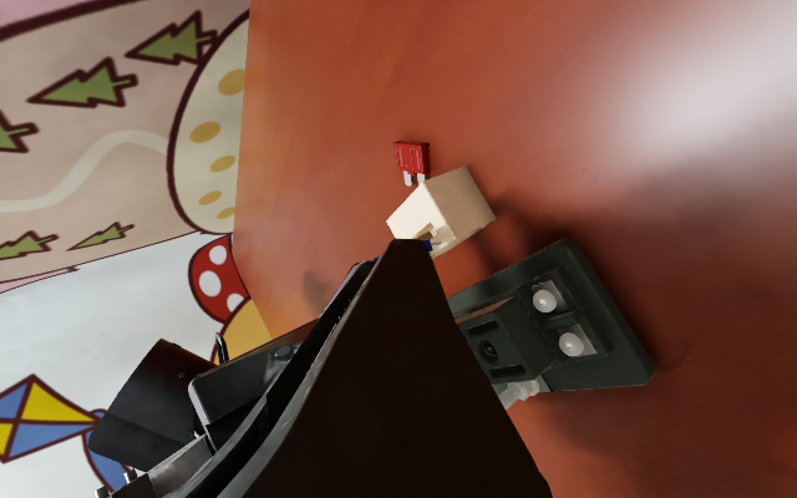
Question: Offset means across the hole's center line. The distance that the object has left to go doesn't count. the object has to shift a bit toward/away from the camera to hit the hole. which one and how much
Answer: away, 5.9 mm
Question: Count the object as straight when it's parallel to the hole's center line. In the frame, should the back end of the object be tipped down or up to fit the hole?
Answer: down
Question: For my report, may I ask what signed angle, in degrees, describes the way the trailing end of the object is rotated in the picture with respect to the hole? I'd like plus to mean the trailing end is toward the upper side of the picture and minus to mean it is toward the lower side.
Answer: +8°
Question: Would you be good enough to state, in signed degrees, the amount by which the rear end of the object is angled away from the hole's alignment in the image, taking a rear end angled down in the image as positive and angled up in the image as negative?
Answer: -8°
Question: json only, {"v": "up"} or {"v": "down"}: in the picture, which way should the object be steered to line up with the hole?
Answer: {"v": "up"}
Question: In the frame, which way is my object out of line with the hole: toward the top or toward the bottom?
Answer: bottom
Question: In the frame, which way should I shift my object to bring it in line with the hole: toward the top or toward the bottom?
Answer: top
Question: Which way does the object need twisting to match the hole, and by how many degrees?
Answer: Counterclockwise, 7°
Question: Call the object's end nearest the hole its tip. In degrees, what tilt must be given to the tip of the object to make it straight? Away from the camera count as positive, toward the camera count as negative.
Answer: -6°
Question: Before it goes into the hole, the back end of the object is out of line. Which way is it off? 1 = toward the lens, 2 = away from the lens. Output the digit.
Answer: 1
